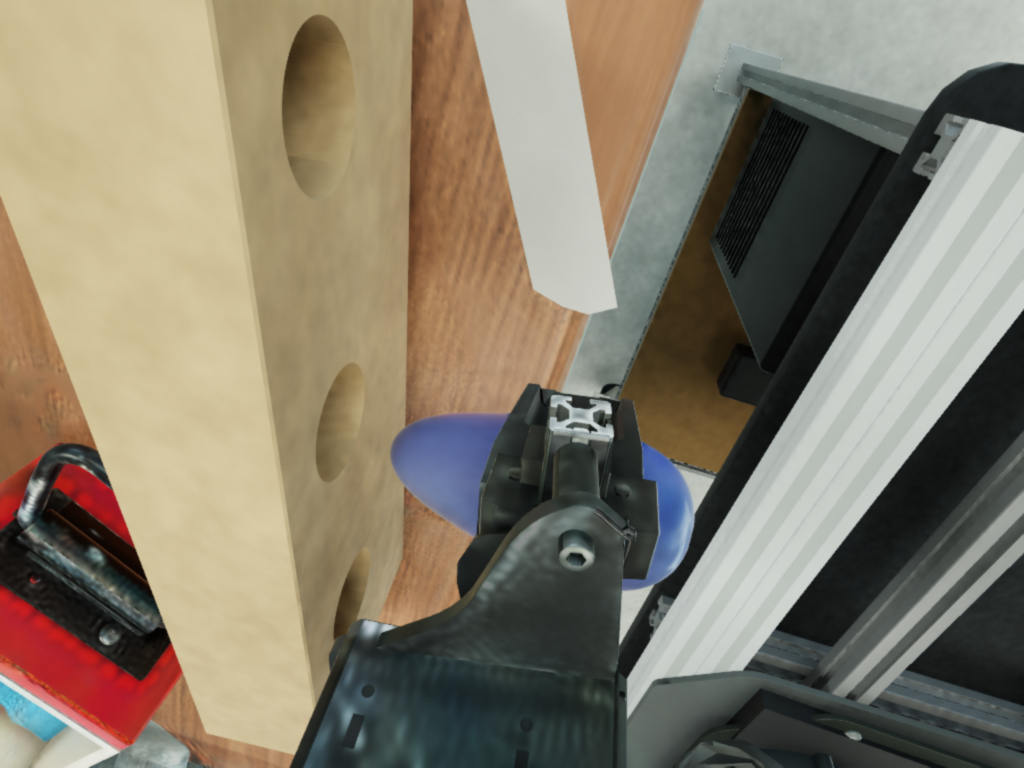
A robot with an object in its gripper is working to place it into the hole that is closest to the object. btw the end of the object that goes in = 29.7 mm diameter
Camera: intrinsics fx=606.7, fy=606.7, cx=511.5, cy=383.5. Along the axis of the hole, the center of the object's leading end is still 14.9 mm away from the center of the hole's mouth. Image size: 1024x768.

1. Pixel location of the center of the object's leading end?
(394, 444)
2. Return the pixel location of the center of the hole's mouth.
(342, 422)
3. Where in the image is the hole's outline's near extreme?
(320, 417)
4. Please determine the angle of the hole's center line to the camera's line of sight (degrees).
71.5°
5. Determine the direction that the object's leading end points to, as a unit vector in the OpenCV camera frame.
[-0.92, -0.23, 0.31]
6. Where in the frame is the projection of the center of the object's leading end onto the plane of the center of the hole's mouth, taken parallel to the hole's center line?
(342, 434)
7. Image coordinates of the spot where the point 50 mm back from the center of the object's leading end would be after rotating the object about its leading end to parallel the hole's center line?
(573, 481)
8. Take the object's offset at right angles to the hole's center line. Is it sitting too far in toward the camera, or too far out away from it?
Too far out away from it
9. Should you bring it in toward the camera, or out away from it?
In toward the camera
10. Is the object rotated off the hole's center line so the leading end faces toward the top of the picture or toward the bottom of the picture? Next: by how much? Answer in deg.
Up, 4.7°
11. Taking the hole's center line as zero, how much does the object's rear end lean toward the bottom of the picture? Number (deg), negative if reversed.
4.7
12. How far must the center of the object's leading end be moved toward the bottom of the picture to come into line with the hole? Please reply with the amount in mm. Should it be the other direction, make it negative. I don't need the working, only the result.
-3
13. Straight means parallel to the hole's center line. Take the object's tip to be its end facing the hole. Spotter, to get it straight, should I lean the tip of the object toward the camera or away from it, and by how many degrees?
Toward the camera, 13.6°
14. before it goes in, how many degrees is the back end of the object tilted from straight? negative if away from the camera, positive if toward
+13.6°
